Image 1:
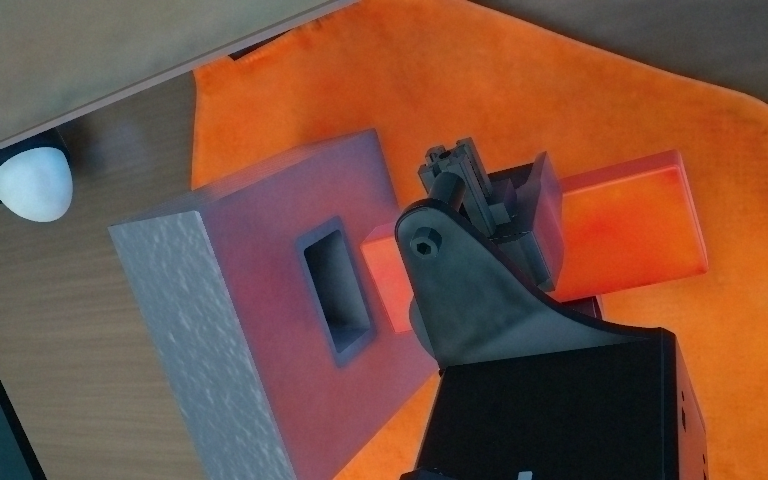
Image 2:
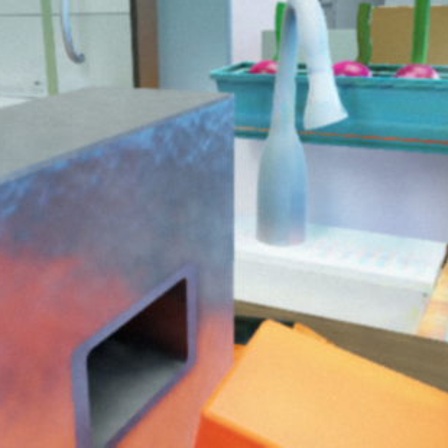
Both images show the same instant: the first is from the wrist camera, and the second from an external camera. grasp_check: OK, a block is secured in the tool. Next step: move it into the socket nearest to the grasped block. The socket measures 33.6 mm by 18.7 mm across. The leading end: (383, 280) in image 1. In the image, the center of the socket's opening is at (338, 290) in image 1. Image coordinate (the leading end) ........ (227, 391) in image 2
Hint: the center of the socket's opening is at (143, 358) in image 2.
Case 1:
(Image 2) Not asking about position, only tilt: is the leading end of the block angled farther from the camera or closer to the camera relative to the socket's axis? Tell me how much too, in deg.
Closer, 9.6°
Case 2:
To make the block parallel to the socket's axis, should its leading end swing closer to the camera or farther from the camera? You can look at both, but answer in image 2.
Farther
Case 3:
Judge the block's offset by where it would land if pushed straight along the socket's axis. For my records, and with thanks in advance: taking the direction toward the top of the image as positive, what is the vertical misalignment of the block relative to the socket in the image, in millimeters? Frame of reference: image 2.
-1.4 mm
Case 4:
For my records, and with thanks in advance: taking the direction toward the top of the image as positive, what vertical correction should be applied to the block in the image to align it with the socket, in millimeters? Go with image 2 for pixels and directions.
+1.4 mm
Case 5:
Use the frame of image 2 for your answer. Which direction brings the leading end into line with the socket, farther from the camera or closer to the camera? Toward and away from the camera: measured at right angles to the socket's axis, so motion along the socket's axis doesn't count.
Closer
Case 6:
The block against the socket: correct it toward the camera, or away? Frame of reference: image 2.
toward the camera
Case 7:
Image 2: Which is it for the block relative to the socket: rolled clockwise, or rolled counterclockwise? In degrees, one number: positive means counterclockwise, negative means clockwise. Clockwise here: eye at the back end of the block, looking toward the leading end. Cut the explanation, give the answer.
+3.4
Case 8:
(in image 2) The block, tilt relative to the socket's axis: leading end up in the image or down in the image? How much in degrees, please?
Up, 9.0°
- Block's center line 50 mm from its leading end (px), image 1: (550, 242)
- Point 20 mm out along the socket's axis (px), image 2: (249, 388)
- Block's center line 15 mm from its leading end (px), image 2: (313, 432)
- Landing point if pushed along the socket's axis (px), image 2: (146, 367)
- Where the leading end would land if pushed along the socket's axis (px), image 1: (342, 284)
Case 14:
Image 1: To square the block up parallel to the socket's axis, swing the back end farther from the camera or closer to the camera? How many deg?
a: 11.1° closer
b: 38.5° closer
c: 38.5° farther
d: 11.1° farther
a
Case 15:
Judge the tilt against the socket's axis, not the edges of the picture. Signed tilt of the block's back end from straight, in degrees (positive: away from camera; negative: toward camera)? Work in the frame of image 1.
+11.1°
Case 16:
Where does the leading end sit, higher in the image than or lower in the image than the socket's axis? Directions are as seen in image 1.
Higher
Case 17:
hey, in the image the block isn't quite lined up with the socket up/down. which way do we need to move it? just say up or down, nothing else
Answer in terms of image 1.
down
